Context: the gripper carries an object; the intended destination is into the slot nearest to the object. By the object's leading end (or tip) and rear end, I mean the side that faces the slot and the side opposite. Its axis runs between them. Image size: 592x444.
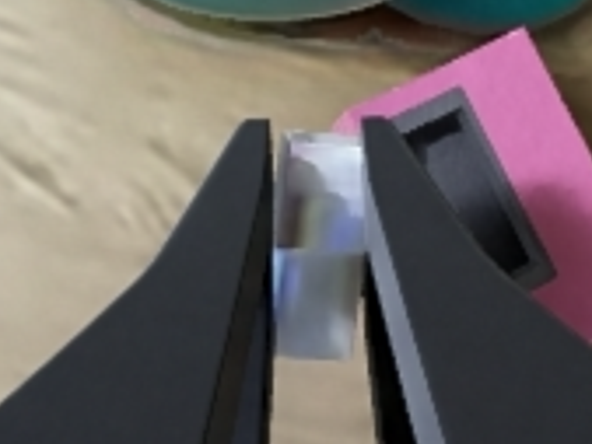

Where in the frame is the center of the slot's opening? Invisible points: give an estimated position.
[469, 202]
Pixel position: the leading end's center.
[311, 238]
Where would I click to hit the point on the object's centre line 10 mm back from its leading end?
[325, 266]
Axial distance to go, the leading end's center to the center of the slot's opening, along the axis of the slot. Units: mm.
Unclear when looking along the axis: roughly 25 to 41 mm. A look from the side would settle it.
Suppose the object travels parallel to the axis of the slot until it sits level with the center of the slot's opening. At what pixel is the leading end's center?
[299, 234]
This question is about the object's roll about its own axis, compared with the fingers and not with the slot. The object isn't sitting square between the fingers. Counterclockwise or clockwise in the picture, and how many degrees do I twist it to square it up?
Counterclockwise, 8°
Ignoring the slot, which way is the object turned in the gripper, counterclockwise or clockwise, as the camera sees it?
It's turned clockwise in the gripper.
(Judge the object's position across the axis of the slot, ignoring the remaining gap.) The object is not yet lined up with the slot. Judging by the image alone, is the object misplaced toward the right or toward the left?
Toward the left
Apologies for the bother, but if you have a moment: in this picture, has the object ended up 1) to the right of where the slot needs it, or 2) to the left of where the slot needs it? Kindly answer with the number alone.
2
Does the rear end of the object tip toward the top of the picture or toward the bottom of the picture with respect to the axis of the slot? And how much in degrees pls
Down, 17°
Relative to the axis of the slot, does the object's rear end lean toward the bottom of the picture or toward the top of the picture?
Down
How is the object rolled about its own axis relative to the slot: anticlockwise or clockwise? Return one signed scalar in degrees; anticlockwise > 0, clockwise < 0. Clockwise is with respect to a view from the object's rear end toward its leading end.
-30
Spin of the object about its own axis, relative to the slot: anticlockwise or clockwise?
Clockwise
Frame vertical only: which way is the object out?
Toward the bottom
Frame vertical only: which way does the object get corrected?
Toward the top
